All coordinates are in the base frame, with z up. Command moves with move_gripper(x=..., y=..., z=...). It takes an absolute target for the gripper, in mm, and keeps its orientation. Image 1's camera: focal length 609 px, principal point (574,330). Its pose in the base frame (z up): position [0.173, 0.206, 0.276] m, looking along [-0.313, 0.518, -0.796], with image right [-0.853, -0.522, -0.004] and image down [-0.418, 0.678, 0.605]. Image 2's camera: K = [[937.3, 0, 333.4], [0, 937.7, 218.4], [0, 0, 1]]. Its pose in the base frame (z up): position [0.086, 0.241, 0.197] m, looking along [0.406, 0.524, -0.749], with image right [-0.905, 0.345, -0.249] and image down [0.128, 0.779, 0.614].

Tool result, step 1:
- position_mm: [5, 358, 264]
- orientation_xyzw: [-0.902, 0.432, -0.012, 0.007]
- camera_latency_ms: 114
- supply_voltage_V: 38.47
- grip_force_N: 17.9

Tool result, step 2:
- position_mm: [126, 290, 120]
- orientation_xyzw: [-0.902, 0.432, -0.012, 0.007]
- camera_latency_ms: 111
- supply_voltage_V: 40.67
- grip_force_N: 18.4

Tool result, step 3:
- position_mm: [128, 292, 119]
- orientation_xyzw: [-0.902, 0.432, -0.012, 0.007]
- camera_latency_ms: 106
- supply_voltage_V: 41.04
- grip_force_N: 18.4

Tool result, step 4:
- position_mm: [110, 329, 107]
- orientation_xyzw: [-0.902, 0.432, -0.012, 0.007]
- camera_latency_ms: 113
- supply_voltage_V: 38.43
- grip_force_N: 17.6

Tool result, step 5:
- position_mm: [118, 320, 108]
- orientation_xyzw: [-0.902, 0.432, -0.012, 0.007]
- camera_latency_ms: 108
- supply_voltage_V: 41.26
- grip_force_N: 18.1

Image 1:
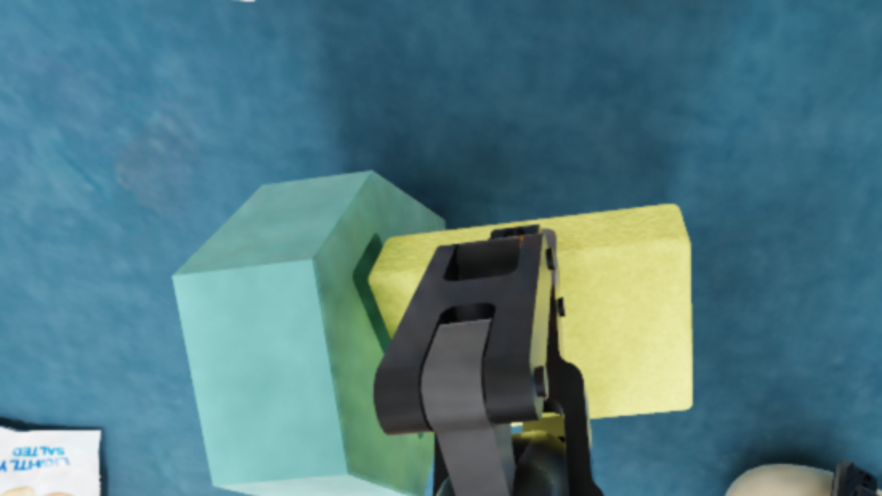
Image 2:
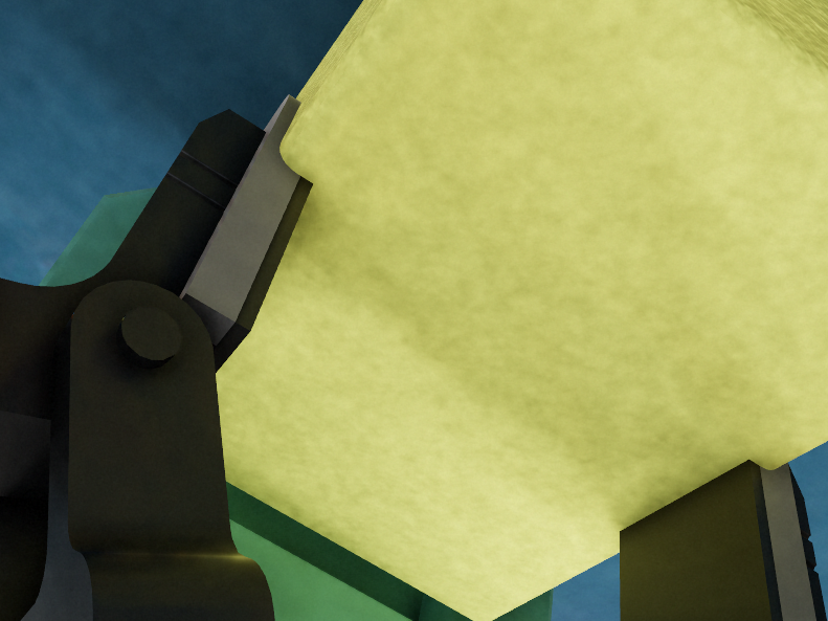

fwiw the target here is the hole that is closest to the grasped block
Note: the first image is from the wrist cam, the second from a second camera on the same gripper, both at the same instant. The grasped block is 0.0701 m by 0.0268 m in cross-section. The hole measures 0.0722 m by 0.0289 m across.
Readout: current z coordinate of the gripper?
108 mm

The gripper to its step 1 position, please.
move_gripper(x=5, y=358, z=264)
